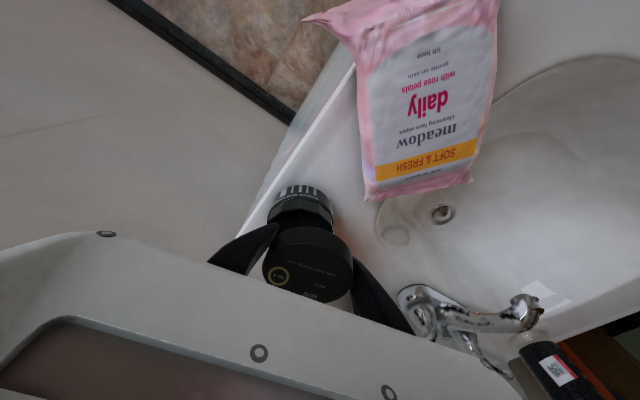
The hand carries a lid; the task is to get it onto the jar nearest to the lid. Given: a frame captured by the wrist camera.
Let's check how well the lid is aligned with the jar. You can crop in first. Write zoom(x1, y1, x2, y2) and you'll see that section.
zoom(210, 140, 390, 320)
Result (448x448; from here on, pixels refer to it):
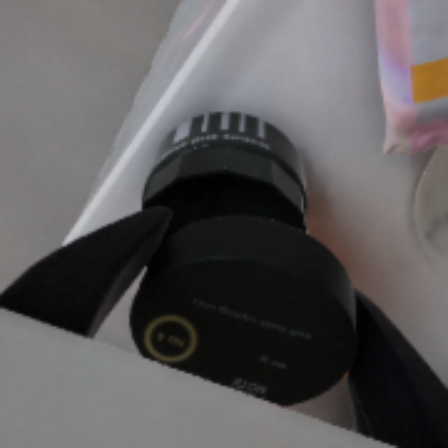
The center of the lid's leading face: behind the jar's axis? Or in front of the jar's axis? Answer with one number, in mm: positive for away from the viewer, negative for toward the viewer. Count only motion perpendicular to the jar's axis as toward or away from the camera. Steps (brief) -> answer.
Leading end at (249, 295), jar at (222, 241)
Gap along the axis ≈ 21.5 mm
Pushed straight on, it lands at (250, 252)
Its miss has a component of 9.6 px away from the viewer
Scale that way ≈ 1.95 px/mm
Offset = 9.6 / 1.95 = 4.9 mm
So: +4.9
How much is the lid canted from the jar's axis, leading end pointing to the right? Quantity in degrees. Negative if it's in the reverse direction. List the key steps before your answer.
Leading end at (249, 295)
10 mm back along its center line: (245, 318)
If it were straight, that would be at (248, 318)
The difference has a component of 3.5 px to the left
At about 2.99 px/mm, that's 3.5 / 2.99 = 1.2 mm
Its tail end leans asin(1.2 / 10) = 7° that way, so its leading end points to the right
So: +7
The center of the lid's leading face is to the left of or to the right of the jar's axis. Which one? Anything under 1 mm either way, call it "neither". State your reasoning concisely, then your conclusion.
Leading end at (249, 295), jar at (222, 241)
Gap along the axis ≈ 21.5 mm
Pushed straight on, it lands at (250, 252)
Its miss has a component of 29.2 px to the right
Scale that way ≈ 2.62 px/mm
Offset = 29.2 / 2.62 = 11.1 mm
So: right
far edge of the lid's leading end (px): (243, 360)
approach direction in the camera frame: [-0.02, -0.53, 0.85]
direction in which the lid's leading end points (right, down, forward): [0.10, -0.52, 0.85]
